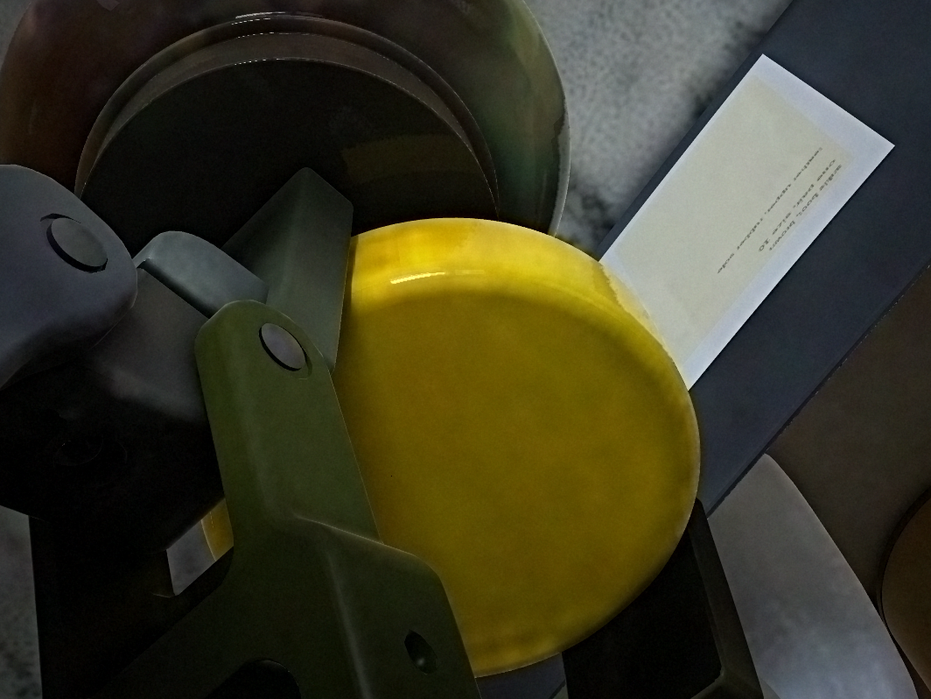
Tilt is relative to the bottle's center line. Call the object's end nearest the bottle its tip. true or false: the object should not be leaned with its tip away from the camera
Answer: false
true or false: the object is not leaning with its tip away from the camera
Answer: true
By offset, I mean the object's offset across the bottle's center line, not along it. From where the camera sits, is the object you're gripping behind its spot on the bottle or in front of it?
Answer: Behind
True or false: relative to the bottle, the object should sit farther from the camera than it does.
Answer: False
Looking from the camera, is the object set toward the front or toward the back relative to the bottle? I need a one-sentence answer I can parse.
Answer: It is set toward the back.
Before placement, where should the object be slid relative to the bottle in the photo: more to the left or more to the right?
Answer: It should be slid more to the left.
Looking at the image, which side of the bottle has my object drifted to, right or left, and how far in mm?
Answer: Right, 15.6 mm
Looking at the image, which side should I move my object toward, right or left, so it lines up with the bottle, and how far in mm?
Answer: Left, 15.6 mm
